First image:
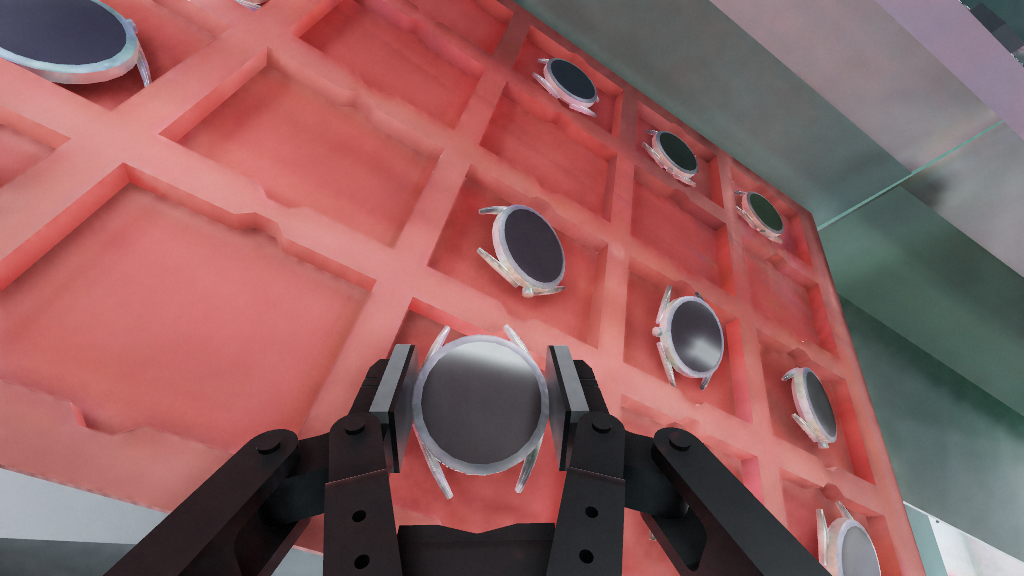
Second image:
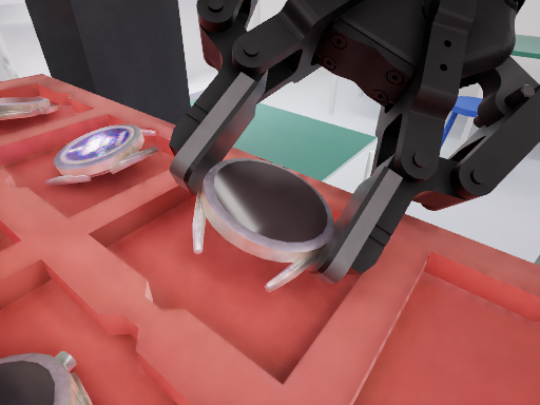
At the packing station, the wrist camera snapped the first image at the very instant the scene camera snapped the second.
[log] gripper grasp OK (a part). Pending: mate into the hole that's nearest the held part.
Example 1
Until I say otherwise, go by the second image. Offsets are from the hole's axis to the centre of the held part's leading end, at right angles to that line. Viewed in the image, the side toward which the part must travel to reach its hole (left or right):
Left
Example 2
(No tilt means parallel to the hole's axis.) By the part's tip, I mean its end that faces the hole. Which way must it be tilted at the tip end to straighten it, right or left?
right
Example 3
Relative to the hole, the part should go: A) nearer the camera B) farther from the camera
B
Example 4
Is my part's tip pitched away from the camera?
Yes.
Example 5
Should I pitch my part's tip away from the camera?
No.
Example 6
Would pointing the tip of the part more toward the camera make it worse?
No
